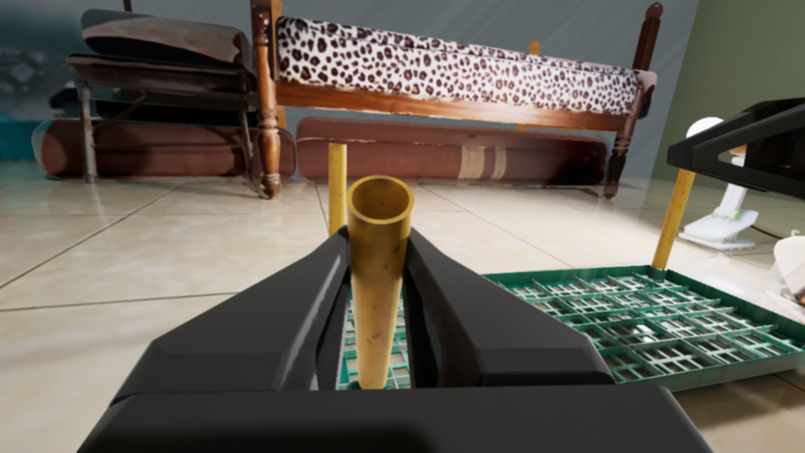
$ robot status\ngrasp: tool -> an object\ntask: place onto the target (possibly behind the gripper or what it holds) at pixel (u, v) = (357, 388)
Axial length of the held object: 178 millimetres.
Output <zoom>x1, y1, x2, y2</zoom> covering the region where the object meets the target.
<zoom>310, 280, 450, 420</zoom>
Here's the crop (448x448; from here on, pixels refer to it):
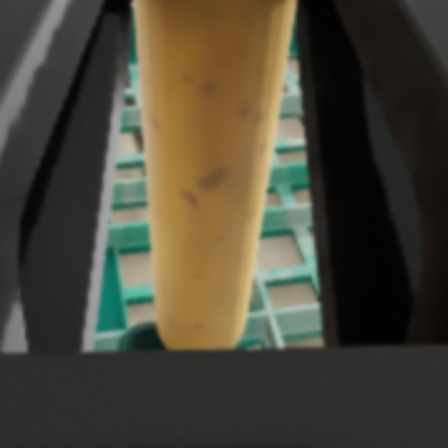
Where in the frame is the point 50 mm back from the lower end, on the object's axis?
[205, 235]
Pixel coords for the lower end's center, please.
[201, 315]
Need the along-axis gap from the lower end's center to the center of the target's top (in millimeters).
9.6 mm
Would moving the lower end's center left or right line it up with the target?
Left
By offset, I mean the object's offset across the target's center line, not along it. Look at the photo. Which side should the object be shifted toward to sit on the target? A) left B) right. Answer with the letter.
A
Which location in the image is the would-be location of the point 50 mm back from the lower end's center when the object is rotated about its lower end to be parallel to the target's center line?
[210, 112]
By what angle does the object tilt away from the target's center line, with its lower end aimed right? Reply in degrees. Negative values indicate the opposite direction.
0.9
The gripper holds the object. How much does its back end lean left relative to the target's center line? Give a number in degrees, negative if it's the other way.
0.9
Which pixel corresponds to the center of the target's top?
[153, 347]
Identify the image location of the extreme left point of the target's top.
[117, 347]
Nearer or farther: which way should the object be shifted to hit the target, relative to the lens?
Farther
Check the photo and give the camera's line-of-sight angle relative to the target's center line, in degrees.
47.3 deg
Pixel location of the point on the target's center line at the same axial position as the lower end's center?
[154, 311]
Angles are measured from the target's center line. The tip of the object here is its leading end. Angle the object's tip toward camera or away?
toward
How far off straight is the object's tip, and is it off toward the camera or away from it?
33.4°, away from the camera
